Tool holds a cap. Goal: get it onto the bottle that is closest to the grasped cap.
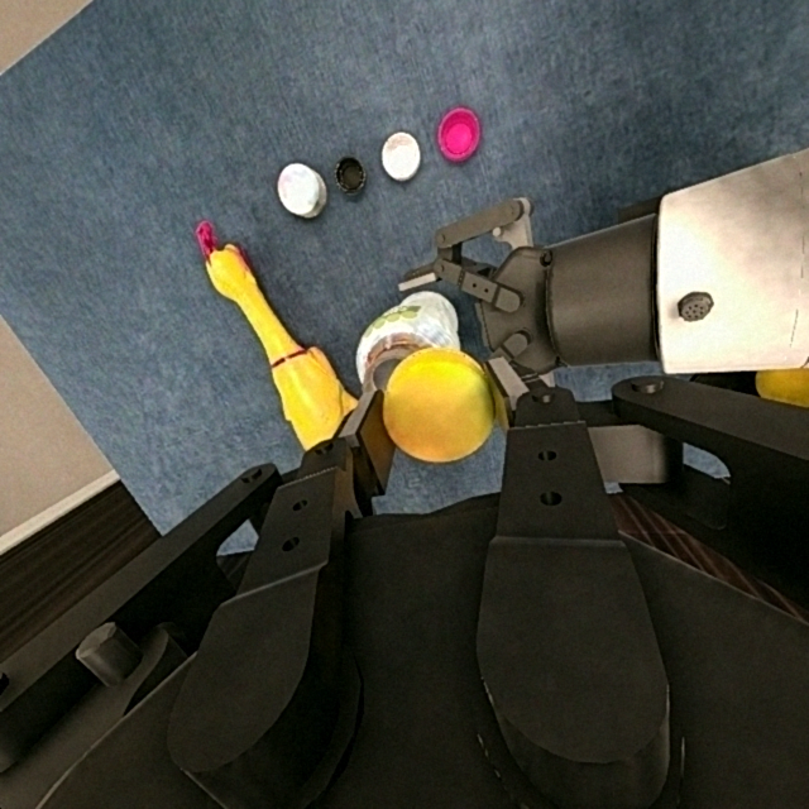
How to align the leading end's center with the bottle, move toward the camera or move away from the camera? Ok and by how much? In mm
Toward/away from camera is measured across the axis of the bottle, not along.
Away, 14 mm
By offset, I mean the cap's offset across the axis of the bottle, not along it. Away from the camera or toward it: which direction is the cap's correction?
Away from the camera.
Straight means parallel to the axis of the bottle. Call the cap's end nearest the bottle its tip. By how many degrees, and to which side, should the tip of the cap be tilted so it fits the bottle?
4.5° to the right
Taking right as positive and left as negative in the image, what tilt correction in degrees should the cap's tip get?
4.5°
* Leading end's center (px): (437, 396)
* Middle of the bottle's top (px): (395, 389)
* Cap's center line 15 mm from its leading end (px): (438, 413)
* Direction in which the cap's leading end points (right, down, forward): [0.07, -0.40, 0.91]
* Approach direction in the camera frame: [0.15, -0.39, 0.91]
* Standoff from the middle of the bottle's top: 26 mm
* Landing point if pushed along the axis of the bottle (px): (440, 375)
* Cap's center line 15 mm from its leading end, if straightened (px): (435, 412)
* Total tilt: 4.5 degrees
